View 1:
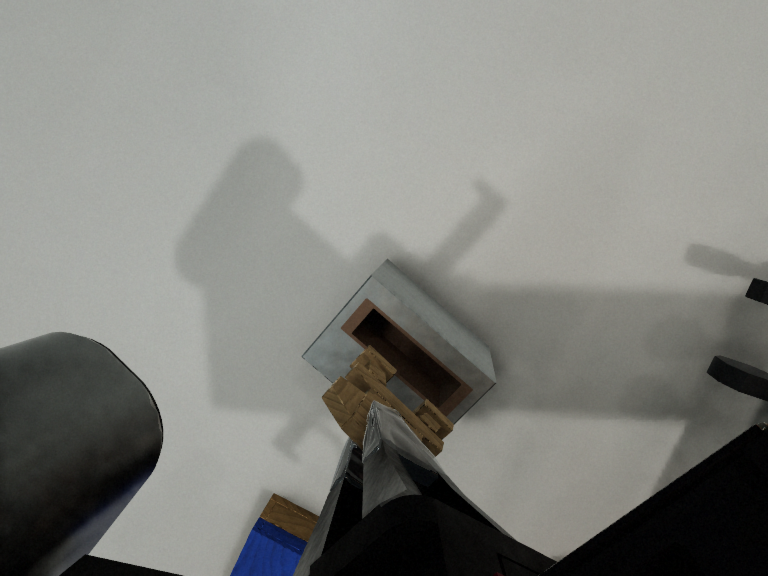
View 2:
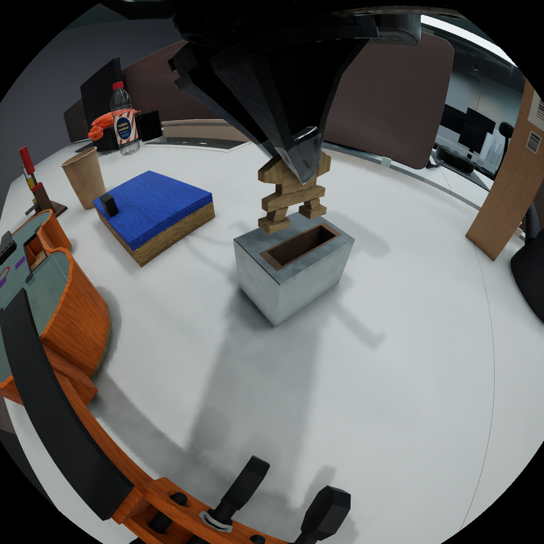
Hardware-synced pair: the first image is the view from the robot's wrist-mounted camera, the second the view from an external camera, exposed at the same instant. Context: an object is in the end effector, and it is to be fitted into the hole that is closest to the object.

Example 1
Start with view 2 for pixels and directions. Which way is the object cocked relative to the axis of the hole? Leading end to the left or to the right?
Right
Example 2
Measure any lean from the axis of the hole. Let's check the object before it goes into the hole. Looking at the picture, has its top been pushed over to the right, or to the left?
Left
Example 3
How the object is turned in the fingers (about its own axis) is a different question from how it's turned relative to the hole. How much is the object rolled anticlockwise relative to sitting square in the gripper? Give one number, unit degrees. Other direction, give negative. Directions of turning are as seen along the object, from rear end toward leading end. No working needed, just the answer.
-1
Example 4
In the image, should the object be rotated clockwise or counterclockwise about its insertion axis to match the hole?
counterclockwise
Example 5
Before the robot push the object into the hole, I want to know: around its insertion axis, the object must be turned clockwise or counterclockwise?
Counterclockwise
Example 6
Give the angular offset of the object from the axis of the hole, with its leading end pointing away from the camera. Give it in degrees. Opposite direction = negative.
-6
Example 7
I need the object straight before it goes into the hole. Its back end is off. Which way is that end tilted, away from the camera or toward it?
Away from the camera.
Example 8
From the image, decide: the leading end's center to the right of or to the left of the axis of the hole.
Left
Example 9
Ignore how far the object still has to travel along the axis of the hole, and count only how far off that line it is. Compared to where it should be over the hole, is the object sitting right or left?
left
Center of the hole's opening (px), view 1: [406, 358]
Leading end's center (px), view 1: [402, 392]
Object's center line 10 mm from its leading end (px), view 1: [397, 404]
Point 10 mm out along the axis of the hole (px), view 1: [403, 366]
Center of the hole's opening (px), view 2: [303, 243]
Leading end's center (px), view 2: [294, 219]
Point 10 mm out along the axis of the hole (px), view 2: [305, 231]
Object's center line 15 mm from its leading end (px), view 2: [296, 197]
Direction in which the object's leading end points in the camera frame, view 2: [-0.01, 0.74, 0.67]
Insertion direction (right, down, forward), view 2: [-0.03, 0.67, 0.74]
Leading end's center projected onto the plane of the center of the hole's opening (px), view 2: [291, 241]
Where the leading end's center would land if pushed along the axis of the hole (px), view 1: [407, 376]
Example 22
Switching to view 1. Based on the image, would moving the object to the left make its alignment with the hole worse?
No
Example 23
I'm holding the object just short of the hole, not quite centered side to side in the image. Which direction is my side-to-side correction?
Leftward.
